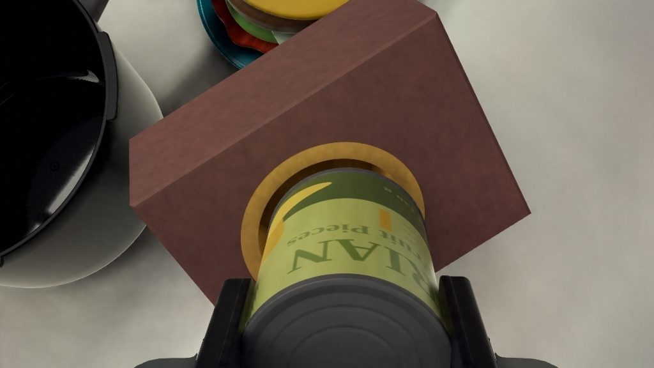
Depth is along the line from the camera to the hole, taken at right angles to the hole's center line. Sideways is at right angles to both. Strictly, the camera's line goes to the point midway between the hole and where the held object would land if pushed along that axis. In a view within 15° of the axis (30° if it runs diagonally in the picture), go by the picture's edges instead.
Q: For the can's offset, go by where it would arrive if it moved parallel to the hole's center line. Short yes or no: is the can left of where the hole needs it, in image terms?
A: No
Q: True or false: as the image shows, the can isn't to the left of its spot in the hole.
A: True
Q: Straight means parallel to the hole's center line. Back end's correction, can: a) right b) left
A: a
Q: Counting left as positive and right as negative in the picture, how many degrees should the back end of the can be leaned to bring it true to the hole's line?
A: -12.3°
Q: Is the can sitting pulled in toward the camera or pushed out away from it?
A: Pulled in toward the camera, 2 mm.
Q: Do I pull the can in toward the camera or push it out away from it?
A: Push it out away from the camera, 2 mm.
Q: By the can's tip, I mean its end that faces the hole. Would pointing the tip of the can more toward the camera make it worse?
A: No
